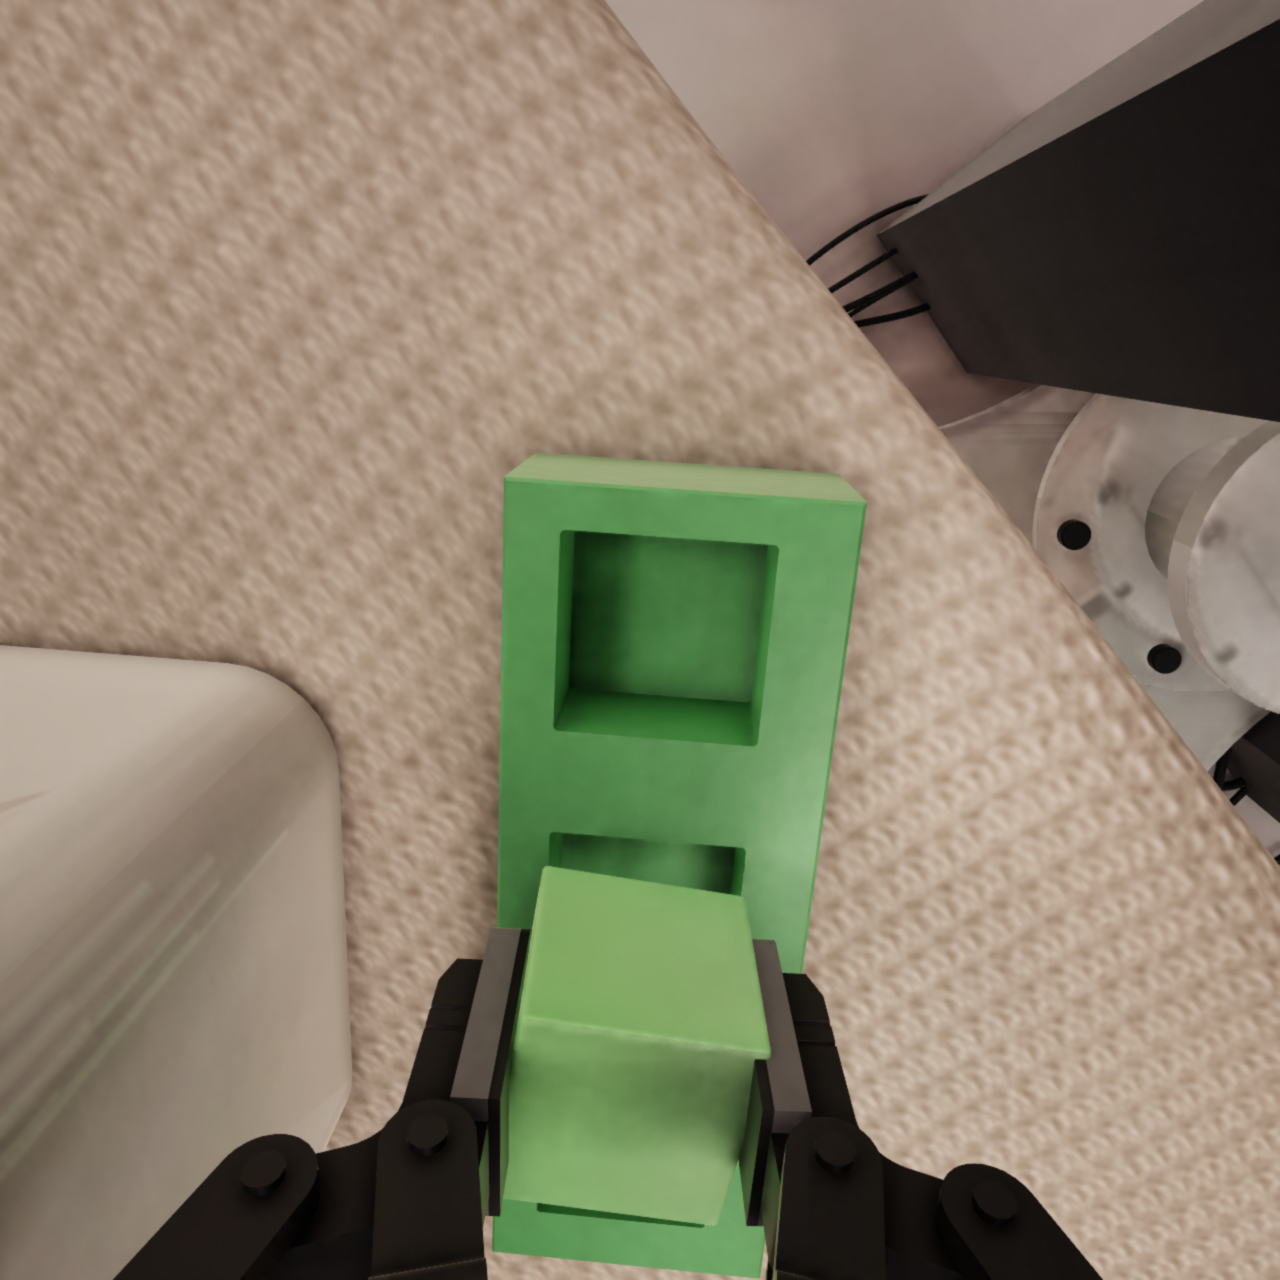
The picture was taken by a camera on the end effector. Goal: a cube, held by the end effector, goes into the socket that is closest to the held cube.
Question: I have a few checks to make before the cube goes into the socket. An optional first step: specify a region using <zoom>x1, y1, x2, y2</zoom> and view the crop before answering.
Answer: <zoom>370, 750, 860, 1240</zoom>
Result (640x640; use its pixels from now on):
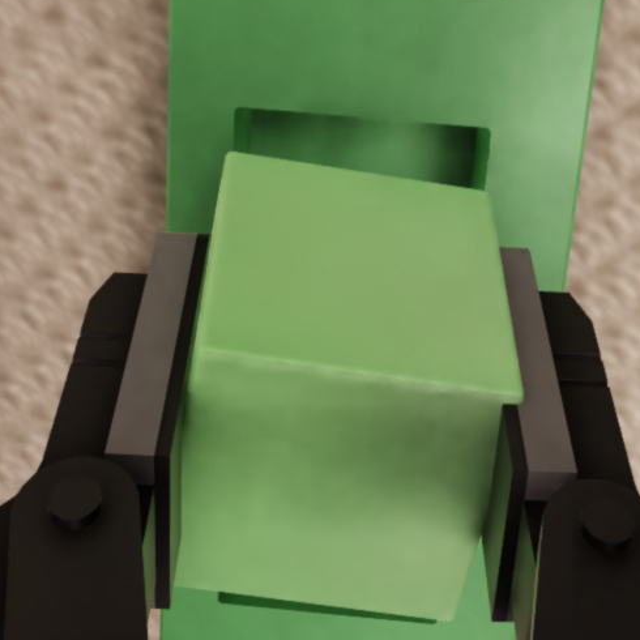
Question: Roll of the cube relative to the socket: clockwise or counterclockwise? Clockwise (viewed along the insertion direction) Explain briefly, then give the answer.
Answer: Across its leading end, its midline runs from (207, 255) to (461, 293)
Matched to the socket, that would run from (206, 268) to (464, 280)
So it's rolled about 7° clockwise
Final answer: clockwise
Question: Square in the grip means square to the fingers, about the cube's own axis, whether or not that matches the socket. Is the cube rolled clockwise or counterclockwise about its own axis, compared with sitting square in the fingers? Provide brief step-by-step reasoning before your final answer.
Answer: Across its leading end, its midline runs from (207, 255) to (461, 293)
Square in the fingers, that would run from (206, 268) to (464, 279)
So it's rolled about 7° clockwise
Final answer: clockwise
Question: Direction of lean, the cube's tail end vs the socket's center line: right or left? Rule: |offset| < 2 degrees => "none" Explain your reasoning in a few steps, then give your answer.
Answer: Leading end at (335, 274)
30 mm back along its center line: (333, 451)
If it were straight, that would be at (317, 438)
The difference has a component of 17.3 px right
At about 8.59 px/mm, that's 17.3 / 8.59 = 2.0 mm
Its tail end leans asin(2.0 / 30) = 4° that way, so its leading end points left
Final answer: right
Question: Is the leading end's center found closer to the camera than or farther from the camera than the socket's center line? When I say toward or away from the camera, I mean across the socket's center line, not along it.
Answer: closer
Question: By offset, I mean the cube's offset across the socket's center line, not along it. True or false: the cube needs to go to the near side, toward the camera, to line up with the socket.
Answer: False
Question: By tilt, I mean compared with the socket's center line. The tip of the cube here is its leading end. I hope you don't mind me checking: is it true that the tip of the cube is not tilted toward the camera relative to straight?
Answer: No
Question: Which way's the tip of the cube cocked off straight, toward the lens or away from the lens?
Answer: Toward
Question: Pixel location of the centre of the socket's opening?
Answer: (354, 227)
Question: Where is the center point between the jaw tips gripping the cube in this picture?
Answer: (339, 327)
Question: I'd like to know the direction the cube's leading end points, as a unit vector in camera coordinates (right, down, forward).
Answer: [0.00, -0.37, 0.93]
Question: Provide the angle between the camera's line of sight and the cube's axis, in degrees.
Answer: 41 degrees
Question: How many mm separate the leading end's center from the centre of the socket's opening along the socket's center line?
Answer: 14.7 mm
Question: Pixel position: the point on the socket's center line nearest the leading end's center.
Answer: (348, 289)
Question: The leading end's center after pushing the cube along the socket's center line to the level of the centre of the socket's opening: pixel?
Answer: (342, 212)
